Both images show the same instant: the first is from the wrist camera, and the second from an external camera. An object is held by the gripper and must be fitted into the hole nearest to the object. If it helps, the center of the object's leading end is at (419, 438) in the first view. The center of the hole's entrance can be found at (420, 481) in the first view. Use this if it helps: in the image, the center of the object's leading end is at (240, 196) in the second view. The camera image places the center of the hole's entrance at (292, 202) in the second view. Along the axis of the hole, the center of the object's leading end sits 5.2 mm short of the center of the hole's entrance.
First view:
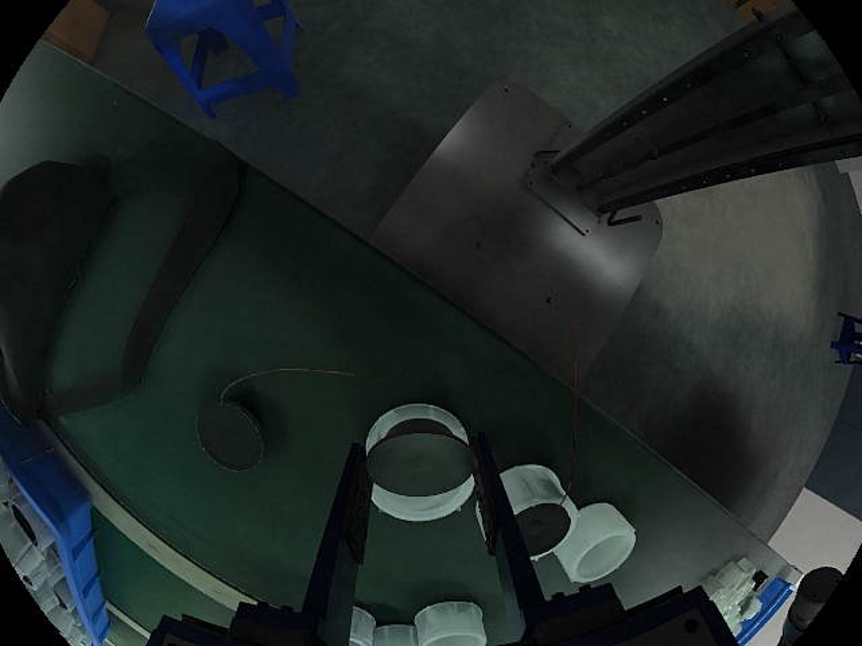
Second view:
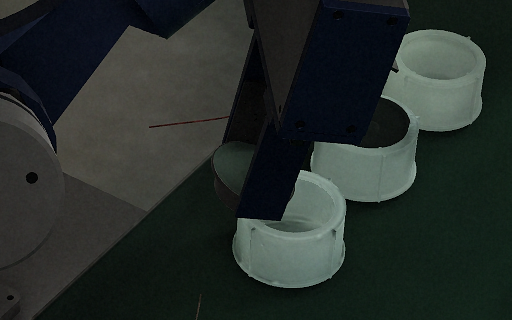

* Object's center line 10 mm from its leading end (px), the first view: (419, 453)
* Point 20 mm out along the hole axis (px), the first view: (423, 502)
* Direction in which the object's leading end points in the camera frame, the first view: [-0.06, -0.48, 0.88]
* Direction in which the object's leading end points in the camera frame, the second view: [-0.40, 0.70, 0.59]
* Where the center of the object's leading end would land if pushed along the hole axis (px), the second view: (240, 203)
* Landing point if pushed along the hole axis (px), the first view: (418, 434)

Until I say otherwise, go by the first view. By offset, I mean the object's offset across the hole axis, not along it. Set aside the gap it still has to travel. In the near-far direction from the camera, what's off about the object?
It's too near the camera.

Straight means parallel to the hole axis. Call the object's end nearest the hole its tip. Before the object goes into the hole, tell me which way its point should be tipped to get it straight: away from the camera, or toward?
Away

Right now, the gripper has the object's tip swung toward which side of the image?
Right

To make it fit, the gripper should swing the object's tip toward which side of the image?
Left
